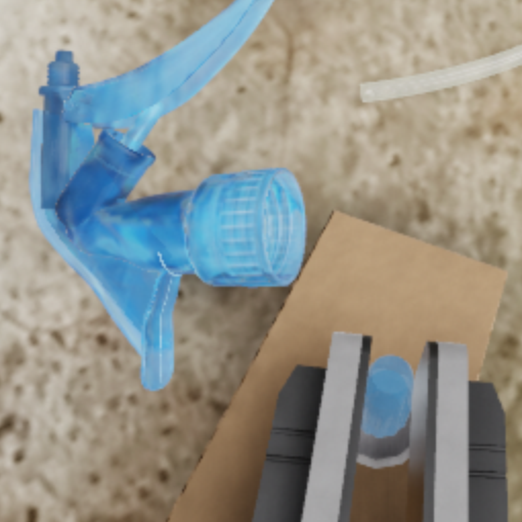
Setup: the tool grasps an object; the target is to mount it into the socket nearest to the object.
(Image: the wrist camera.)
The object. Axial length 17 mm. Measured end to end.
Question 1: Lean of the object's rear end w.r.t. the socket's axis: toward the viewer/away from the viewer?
toward

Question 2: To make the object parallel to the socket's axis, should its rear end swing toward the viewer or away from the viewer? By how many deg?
away, 4 degrees

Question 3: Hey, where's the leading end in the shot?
[381, 410]

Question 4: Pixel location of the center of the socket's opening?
[379, 416]

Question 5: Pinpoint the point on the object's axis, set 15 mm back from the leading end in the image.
[390, 378]

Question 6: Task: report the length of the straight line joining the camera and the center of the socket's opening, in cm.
16.4 cm

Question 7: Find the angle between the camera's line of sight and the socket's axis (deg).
25 degrees

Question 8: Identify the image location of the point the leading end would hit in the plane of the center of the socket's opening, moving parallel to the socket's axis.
[379, 417]
